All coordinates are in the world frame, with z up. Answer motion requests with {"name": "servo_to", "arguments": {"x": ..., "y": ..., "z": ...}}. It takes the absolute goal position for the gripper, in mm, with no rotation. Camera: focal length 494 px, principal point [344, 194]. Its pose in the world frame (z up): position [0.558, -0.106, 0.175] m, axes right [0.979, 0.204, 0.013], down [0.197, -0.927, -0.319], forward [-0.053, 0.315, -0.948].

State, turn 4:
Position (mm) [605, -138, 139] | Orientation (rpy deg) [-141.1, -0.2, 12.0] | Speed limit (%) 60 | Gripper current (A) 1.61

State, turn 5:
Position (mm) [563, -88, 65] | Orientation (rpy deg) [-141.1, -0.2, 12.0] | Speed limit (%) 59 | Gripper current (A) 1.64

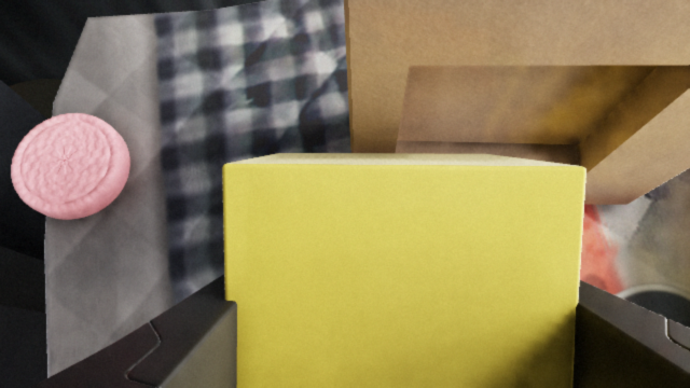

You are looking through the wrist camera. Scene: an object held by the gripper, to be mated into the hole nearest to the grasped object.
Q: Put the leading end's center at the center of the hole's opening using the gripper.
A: {"name": "servo_to", "arguments": {"x": 593, "y": -69, "z": 52}}
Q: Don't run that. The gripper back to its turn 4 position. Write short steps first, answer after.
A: Now at [563, -88, 65]
Move by [42, -50, 74]
x: 563 + 42 = 605
y: -88 - 50 = -138
z: 65 + 74 = 139
Answer: {"name": "servo_to", "arguments": {"x": 605, "y": -138, "z": 139}}
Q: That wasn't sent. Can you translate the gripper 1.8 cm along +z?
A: {"name": "servo_to", "arguments": {"x": 563, "y": -88, "z": 83}}
